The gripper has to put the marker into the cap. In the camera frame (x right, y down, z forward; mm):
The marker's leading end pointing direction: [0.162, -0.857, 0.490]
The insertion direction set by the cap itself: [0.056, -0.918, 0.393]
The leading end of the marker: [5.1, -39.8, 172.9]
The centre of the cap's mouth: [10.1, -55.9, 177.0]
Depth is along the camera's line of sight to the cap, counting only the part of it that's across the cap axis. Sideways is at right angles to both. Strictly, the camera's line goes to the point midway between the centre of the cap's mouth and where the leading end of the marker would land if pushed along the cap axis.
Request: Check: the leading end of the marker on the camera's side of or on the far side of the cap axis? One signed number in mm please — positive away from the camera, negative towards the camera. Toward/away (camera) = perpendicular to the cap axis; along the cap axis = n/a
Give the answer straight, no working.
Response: 2.5
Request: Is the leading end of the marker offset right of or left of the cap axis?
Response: left
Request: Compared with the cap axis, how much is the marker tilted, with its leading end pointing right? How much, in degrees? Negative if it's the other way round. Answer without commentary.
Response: 6
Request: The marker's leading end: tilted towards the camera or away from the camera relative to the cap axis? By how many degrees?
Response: away, 7°
